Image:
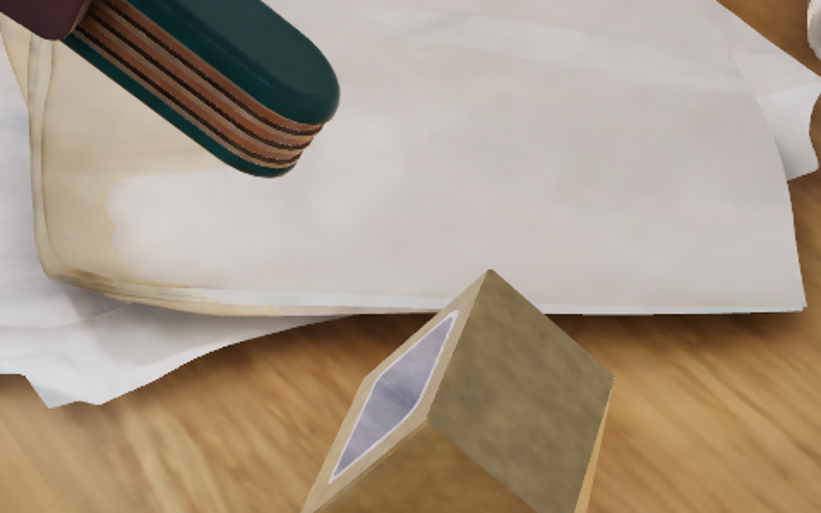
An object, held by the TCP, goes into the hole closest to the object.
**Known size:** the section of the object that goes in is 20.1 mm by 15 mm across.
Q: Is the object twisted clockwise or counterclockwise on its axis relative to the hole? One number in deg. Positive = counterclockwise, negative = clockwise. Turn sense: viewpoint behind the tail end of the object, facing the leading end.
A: 5
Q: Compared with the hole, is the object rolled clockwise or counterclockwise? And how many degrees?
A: counterclockwise, 5°
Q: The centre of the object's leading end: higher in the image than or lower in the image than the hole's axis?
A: higher
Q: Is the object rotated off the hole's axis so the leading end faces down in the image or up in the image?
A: up
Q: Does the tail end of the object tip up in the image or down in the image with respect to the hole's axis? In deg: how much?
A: down, 3°
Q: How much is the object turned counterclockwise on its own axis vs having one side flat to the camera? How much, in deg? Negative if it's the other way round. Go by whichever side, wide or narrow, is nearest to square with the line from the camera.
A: -30
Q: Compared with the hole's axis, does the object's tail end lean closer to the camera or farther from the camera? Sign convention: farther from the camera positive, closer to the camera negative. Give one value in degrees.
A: 3
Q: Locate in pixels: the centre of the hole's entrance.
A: (395, 393)
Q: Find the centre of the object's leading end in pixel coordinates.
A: (316, 137)
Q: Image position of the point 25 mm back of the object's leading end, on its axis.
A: (170, 24)
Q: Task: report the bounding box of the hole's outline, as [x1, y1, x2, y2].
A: [331, 309, 457, 479]
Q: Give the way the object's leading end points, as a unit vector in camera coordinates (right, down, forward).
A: [0.77, 0.56, 0.32]
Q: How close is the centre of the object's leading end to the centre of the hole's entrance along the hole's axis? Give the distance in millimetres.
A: 31.9 mm
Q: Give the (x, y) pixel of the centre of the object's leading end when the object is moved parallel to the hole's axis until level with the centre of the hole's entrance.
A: (482, 281)
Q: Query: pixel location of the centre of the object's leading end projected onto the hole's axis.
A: (224, 253)
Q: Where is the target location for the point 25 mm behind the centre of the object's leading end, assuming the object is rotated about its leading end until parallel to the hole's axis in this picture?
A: (176, 15)
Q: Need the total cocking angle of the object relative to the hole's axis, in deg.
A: 4°
